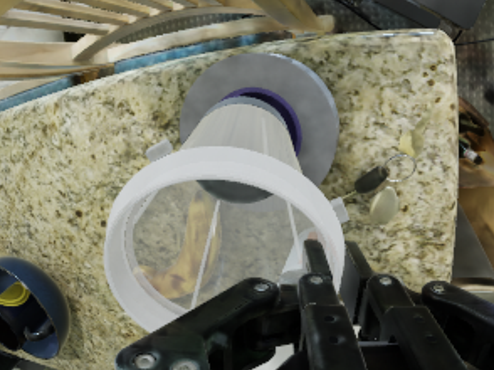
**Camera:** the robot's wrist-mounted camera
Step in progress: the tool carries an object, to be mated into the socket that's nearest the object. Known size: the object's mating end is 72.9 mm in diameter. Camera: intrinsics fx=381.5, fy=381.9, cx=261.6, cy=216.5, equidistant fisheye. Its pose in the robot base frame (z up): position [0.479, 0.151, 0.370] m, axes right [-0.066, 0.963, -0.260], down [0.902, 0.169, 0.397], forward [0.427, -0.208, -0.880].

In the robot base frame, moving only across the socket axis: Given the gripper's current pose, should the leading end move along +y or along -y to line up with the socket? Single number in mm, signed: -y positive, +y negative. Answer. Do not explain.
1.9

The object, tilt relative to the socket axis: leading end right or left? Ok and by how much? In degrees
14° left

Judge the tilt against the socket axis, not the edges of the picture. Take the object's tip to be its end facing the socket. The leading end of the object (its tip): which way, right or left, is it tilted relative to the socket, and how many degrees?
Left, 14°
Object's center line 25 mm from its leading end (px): (240, 153)

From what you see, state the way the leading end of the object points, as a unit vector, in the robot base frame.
[-0.12, -0.25, -0.96]

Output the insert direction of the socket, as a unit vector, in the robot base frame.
[0.00, 0.00, -1.00]

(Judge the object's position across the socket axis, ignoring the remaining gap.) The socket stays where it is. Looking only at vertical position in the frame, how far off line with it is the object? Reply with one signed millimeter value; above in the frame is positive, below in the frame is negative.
+3.5 mm

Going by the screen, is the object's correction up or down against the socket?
The correction is down on the screen.
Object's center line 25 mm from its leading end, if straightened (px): (232, 148)
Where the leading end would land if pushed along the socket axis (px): (255, 131)
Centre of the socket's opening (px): (253, 135)
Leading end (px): (242, 140)
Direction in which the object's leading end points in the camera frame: [0.01, -0.53, 0.85]

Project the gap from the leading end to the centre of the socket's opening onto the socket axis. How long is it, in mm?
Can't tell exactly from this far: roughly 14 to 48 mm. A closer look would settle it.
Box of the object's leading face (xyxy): [197, 96, 289, 182]

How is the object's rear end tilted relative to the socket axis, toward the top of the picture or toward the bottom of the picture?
Down
